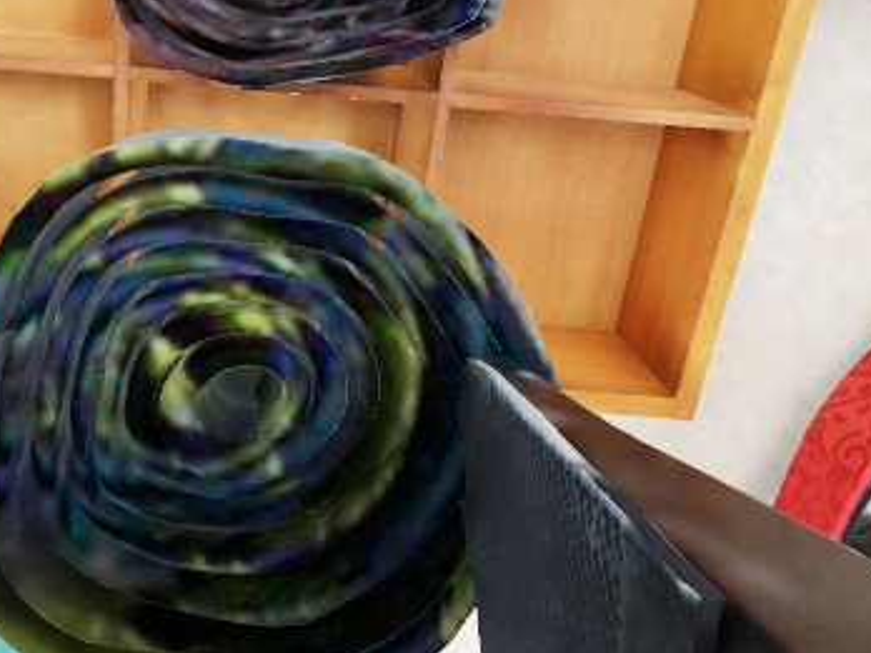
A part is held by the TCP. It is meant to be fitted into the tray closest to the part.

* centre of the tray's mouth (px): [269, 237]
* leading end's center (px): [244, 319]
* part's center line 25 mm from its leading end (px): [243, 355]
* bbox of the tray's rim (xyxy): [119, 79, 437, 378]
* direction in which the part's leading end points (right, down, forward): [0.01, -0.14, 0.99]
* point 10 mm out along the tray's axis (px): [270, 250]
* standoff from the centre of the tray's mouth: 56.5 mm
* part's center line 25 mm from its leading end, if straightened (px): [243, 380]
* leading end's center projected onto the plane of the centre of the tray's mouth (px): [246, 229]

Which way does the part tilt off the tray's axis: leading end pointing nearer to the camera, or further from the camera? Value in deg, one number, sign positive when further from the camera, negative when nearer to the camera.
11

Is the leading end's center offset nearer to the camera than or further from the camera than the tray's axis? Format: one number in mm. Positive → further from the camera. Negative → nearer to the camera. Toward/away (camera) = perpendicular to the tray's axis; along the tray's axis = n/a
-2.5

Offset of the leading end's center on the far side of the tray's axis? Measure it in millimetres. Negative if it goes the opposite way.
-2.5
